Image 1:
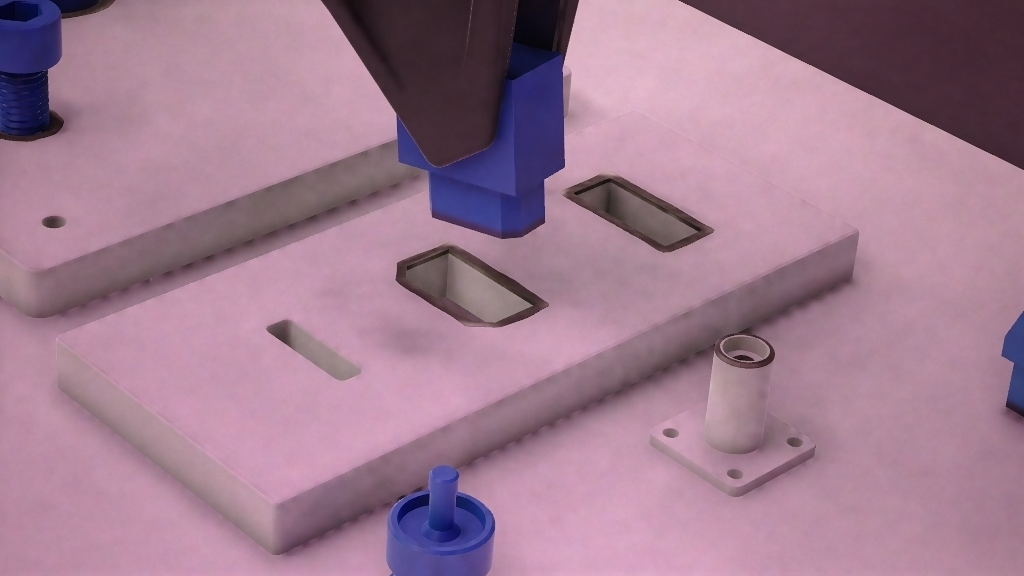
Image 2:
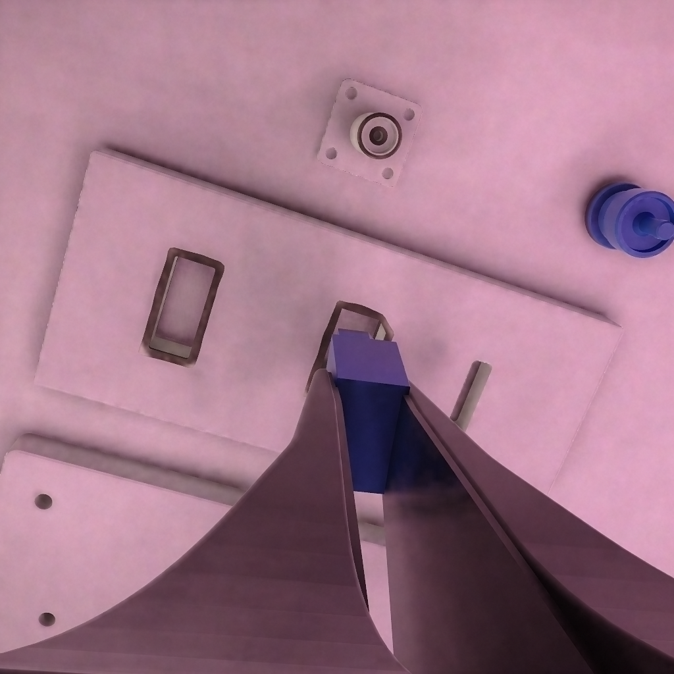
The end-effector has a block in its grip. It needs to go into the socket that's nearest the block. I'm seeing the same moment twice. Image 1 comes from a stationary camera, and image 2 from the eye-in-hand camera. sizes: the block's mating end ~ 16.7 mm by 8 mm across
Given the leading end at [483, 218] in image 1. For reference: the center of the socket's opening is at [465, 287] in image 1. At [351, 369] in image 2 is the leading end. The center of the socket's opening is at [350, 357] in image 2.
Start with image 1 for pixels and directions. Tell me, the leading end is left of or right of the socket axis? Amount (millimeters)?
right, 1.9 mm
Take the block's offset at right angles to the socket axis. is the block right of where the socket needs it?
yes
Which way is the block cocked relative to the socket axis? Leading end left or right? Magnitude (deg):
right, 5 degrees
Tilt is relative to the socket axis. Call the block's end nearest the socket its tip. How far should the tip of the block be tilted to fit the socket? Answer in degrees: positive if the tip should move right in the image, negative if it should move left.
-5°
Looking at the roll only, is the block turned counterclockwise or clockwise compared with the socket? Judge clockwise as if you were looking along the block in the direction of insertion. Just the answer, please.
counterclockwise
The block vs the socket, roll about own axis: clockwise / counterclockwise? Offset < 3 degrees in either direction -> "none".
counterclockwise
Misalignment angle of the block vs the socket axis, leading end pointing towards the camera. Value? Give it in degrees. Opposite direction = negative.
4
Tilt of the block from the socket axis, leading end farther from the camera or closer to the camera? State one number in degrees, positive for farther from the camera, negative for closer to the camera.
-4
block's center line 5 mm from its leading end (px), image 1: [482, 187]
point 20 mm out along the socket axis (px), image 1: [473, 169]
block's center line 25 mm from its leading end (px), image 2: [362, 434]
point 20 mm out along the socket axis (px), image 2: [361, 391]
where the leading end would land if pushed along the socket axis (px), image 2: [346, 350]
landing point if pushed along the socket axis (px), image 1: [478, 287]
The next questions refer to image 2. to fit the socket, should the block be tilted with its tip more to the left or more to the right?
left
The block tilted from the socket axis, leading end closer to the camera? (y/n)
yes
